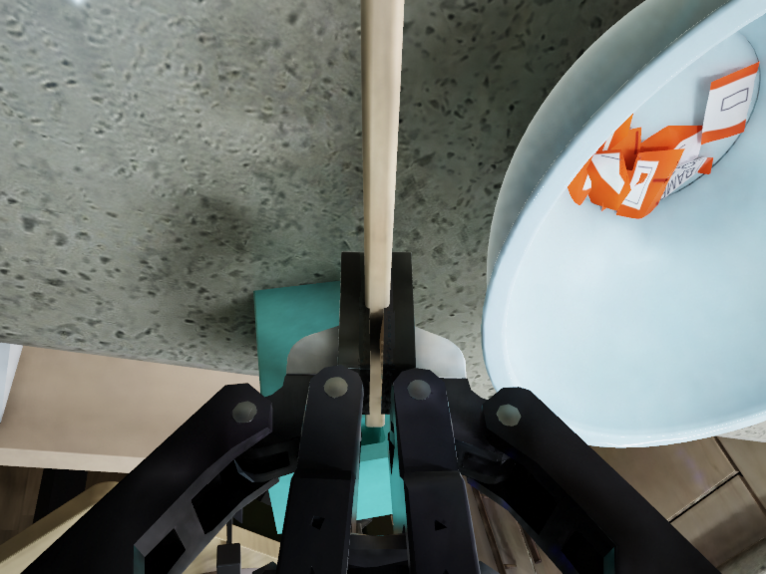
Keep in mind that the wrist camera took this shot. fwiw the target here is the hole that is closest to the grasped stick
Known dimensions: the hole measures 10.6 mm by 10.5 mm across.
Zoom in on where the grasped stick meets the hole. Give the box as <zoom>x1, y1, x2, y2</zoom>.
<zoom>300, 350, 440, 490</zoom>
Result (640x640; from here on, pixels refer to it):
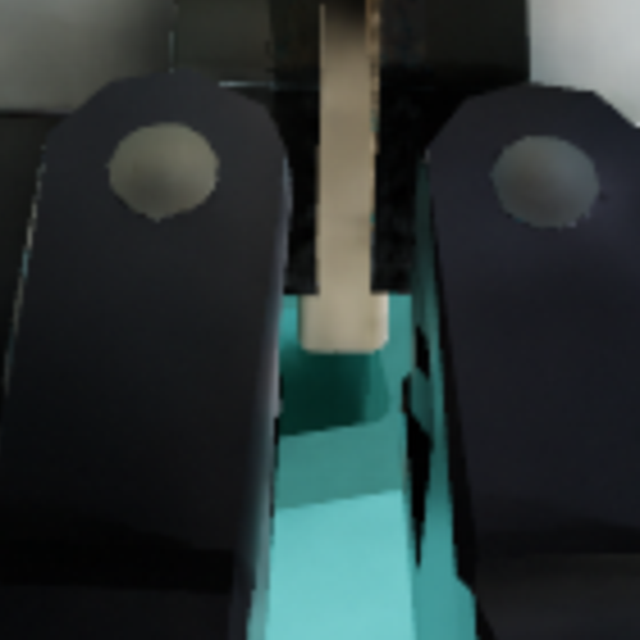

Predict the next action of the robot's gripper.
Tilt the grasped stick's back end 7° away from the camera, pivoting on its leading end. Twist it 10° counterclockwise, as seen from its back end. Move the grasped stick 2.2 mm left and 1.5 mm away from the camera. Then slide it straight in.
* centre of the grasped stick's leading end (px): (341, 313)
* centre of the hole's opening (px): (310, 368)
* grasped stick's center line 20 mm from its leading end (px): (344, 172)
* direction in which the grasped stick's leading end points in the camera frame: [-0.02, 0.63, 0.78]
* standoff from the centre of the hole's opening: 9.3 mm
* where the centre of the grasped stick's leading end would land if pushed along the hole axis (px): (339, 386)
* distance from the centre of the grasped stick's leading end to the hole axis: 2.7 mm
